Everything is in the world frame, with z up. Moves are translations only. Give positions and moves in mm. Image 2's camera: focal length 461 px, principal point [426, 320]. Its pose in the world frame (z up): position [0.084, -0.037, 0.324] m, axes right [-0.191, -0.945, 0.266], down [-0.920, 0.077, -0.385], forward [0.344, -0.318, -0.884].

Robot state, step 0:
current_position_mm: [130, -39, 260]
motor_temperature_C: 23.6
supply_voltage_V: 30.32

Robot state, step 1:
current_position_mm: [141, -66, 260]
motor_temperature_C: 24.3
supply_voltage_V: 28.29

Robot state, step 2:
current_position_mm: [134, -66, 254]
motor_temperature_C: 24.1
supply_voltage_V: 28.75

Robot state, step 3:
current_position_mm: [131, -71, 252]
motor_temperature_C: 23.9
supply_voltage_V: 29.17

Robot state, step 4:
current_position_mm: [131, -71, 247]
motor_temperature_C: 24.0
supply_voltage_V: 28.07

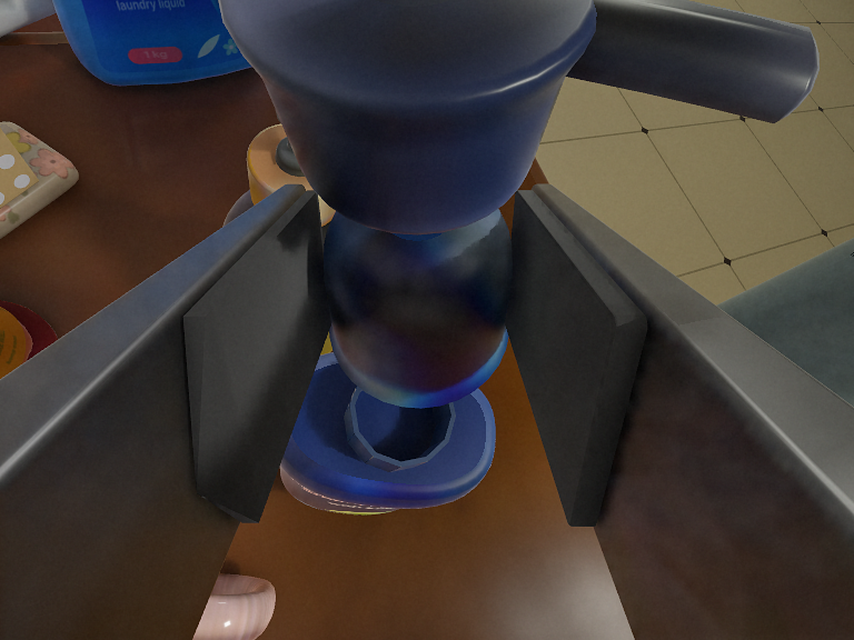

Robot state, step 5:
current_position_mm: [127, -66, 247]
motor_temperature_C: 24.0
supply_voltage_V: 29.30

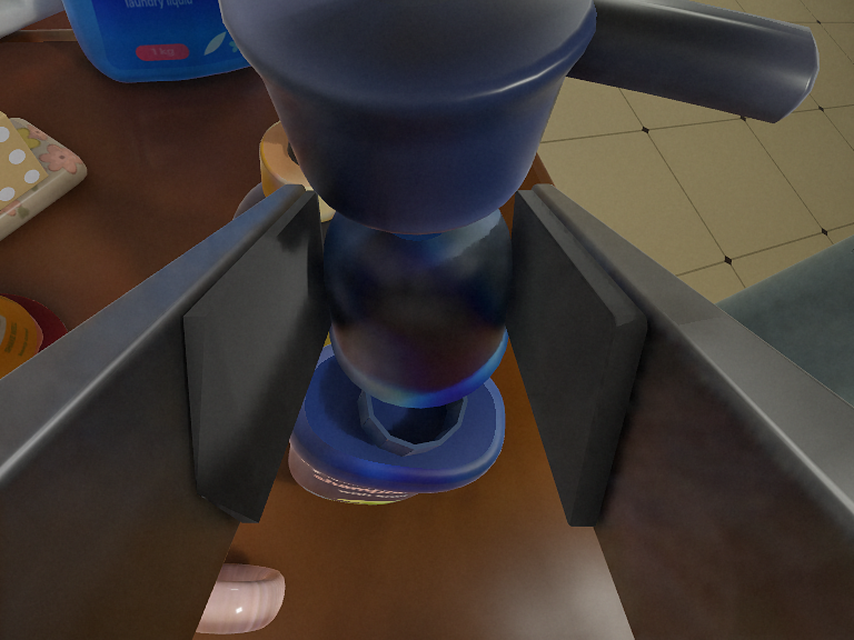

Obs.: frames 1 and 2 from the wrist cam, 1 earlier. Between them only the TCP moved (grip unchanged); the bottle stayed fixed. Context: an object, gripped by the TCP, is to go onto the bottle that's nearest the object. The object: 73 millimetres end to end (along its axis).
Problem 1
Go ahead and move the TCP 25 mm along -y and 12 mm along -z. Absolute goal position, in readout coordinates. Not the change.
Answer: [127, -91, 235]

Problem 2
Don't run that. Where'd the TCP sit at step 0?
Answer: [130, -39, 260]
